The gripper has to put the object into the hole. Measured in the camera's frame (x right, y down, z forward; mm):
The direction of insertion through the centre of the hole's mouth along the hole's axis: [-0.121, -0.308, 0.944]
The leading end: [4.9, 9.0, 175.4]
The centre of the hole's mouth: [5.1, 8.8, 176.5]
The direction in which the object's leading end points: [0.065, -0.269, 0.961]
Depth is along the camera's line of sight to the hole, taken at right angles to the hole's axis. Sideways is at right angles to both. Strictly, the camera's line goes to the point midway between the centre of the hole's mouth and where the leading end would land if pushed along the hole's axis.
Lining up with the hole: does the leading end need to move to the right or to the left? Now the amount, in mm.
right, 0.3 mm
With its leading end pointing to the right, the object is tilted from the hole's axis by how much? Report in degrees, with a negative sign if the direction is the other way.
9.0
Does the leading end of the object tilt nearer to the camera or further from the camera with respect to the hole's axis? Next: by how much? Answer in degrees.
further, 6.2 degrees
